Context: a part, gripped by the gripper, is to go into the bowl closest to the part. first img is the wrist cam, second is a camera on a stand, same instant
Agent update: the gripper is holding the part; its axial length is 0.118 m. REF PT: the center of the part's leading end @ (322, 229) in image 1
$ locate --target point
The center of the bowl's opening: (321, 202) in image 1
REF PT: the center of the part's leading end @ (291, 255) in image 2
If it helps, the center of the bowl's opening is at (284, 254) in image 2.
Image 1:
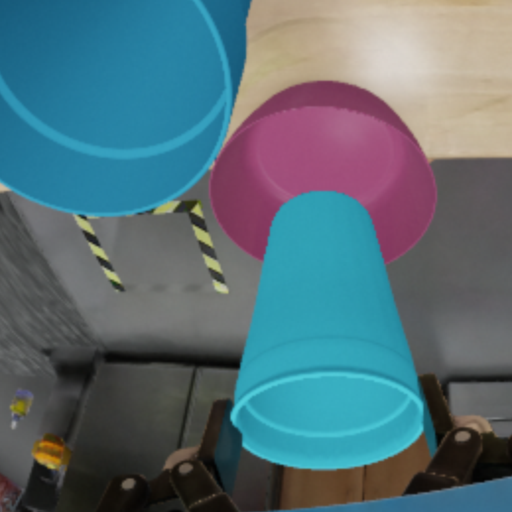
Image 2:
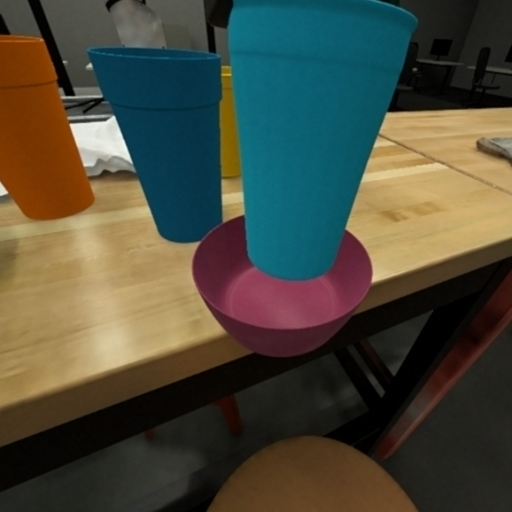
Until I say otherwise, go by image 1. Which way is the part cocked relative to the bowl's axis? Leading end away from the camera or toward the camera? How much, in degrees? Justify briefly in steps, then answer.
Leading end at (322, 229)
50 mm back along its center line: (324, 299)
If it were straight, that would be at (316, 304)
The difference has a component of 5.4 px toward the camera
At about 1.33 px/mm, that's 5.4 / 1.33 = 4.1 mm
Its back end leans asin(4.1 / 50) = 5° that way, so its leading end points away from the camera
Final answer: Away, 5°

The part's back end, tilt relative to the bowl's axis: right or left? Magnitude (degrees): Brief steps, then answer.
Leading end at (322, 229)
50 mm back along its center line: (324, 299)
If it were straight, that would be at (316, 304)
The difference has a component of 6.9 px right
At about 2.16 px/mm, that's 6.9 / 2.16 = 3.2 mm
Its back end leans asin(3.2 / 50) = 4° that way, so its leading end points left
Final answer: Right, 4°

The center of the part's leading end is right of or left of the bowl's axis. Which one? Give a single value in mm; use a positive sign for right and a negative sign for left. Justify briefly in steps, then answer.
Leading end at (322, 229), bowl at (321, 202)
Gap along the axis ≈ 8.1 mm
Pushed straight in, it lands at (323, 218)
Its miss has a component of 2.3 px right
Scale that way ≈ 1.89 px/mm
Offset = 2.3 / 1.89 = 1.2 mm
Final answer: +1.2

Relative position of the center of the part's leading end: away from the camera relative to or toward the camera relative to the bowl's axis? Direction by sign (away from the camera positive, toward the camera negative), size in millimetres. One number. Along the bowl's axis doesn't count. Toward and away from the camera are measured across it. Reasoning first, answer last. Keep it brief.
Image 1: leading end at (322, 229), bowl at (321, 202)
Image 2: leading end at (291, 255), bowl at (284, 254)
Let g be the gap along the axis, d the offset away from image 1's camera, and s the offset to the right in image 1
s ≈ 1.2 mm
In image 1 it looks 13.8 mm out along the axis: 0.66 g + 0.75 d = 13.8
In image 2 it looks -0.4 mm out along the axis: 0.77 g - 0.61 d + 0.19 s = -0.4
Solving: g = 8.1 mm, d = 11.3 mm
Final answer: +11.3

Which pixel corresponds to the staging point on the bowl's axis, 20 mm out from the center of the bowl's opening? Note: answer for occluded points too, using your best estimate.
(319, 229)

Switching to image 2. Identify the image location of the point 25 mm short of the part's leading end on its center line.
(295, 220)

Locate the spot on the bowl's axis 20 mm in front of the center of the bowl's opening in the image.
(285, 230)

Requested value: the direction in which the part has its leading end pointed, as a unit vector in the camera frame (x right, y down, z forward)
[-0.10, 0.84, 0.53]

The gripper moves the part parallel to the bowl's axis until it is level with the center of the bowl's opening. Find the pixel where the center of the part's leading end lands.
(290, 265)

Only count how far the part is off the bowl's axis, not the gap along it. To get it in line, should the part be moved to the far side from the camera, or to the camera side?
To the far side from the camera, 10.3 mm.

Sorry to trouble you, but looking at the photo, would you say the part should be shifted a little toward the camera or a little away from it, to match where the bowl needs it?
away
